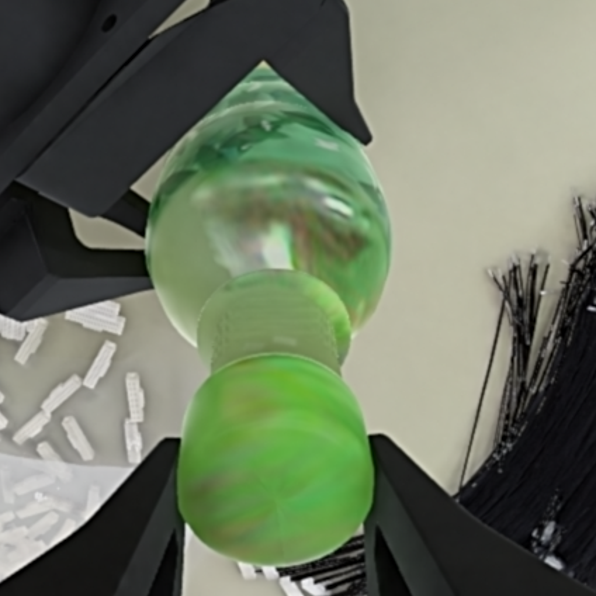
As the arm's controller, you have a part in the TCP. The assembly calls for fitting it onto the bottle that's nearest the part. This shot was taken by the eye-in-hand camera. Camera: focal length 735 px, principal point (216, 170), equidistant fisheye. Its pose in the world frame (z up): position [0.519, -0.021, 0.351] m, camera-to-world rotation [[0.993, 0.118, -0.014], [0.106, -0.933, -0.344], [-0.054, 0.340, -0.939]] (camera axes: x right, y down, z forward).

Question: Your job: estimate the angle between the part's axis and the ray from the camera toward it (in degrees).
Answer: 33°
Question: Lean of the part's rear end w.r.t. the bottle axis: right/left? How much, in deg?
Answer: right, 1°
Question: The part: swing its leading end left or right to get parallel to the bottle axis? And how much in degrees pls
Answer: right, 1°
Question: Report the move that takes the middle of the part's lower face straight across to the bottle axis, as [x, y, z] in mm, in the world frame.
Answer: [0.7, -0.1, 0.0]
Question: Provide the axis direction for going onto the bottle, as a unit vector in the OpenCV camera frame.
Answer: [0.05, -0.34, 0.94]
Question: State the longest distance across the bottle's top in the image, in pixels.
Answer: 134 px
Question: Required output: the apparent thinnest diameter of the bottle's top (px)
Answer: 105 px
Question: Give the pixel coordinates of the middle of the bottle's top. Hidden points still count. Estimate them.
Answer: (276, 391)
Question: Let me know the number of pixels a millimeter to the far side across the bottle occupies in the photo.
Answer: 4.4
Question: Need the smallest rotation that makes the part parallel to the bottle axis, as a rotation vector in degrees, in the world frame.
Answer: [7, 1, 0]
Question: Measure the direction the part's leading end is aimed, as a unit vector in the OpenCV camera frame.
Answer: [0.05, -0.22, 0.98]
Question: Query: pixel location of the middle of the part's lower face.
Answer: (273, 429)
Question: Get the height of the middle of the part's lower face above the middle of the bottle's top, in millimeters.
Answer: 11 mm
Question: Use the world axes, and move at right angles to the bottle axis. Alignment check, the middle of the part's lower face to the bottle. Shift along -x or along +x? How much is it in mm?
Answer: +x, 1 mm
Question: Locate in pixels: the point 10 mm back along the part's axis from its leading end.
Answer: (274, 463)
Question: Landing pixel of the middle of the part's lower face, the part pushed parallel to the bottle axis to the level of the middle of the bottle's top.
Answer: (272, 390)
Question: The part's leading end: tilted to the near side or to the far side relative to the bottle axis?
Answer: far side
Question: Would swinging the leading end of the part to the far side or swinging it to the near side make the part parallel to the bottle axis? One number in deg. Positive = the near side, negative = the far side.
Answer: 7
